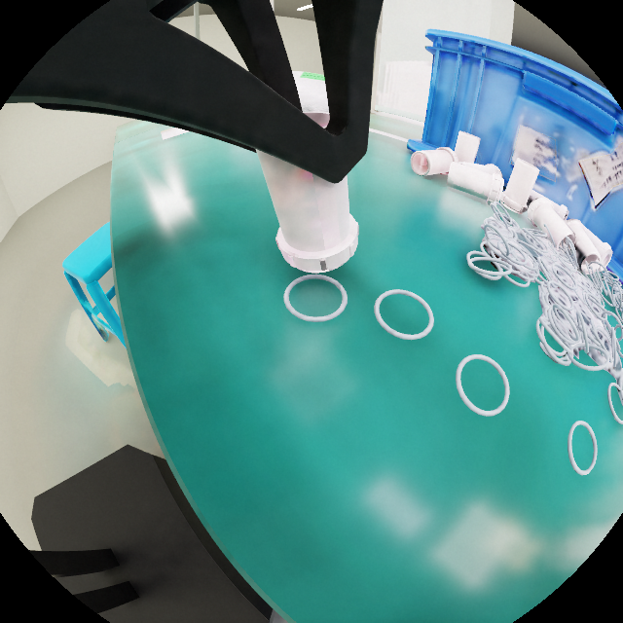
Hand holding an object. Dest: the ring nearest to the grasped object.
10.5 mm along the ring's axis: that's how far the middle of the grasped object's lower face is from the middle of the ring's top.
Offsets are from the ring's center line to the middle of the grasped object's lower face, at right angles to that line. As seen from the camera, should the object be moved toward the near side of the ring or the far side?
near

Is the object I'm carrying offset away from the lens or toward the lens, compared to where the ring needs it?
It's offset away from the lens.

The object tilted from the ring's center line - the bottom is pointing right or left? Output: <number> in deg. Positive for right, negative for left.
9.3

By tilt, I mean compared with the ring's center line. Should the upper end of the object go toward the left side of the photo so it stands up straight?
No

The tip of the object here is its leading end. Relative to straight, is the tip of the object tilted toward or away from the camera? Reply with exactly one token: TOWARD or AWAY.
AWAY

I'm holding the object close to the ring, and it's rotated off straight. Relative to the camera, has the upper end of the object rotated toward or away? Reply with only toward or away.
toward

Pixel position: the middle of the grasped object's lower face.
[320, 247]

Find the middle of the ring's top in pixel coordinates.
[315, 295]

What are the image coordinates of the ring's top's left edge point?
[283, 293]

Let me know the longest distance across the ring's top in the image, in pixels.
64 px

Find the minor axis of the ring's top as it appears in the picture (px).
46 px

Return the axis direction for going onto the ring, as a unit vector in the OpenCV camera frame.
[-0.02, 0.64, 0.77]

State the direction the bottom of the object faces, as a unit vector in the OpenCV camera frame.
[0.15, 0.51, 0.85]

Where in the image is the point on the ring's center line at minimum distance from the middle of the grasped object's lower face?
[316, 274]

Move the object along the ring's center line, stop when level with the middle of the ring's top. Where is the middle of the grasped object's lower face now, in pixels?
[319, 268]

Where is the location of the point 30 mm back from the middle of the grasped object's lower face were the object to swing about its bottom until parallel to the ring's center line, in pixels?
[323, 175]

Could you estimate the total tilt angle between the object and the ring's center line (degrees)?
13.1°
